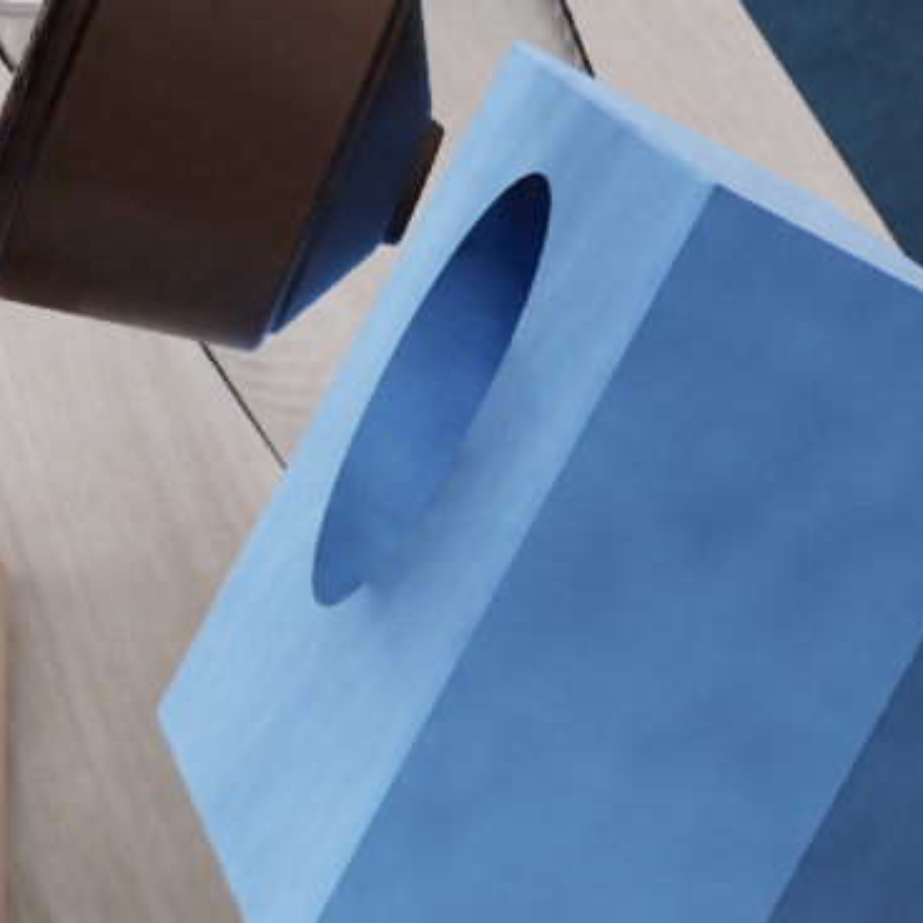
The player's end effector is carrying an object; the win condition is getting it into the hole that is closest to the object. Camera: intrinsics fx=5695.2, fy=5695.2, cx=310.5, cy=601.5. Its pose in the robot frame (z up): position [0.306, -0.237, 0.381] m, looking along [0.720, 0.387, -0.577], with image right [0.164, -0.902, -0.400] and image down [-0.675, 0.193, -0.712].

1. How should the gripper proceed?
Tilt the object's tail end 5° toward the top of the picture and 10° nearer to the camera, pivoting on its leading end. Shift the object 15.7 mm toward the bottom of the picture and 26.4 mm further from the camera. Then slide it straight in.
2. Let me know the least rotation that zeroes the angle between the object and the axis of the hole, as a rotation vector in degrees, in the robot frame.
[10, -3, 3]
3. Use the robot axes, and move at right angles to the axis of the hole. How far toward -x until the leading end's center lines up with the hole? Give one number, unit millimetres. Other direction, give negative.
-10.5
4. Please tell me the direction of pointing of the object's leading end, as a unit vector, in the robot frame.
[-0.07, -0.75, -0.66]
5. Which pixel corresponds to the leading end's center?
[422, 187]
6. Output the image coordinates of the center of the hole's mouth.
[429, 389]
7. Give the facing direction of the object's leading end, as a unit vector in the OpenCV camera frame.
[0.93, 0.37, 0.04]
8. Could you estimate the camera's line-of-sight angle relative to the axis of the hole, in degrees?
78
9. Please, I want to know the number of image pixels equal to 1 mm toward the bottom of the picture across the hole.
10.9
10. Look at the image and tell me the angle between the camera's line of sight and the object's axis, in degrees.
88
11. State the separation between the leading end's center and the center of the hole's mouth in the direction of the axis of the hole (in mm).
14.5
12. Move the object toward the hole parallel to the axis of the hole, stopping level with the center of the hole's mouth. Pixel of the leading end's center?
[566, 262]
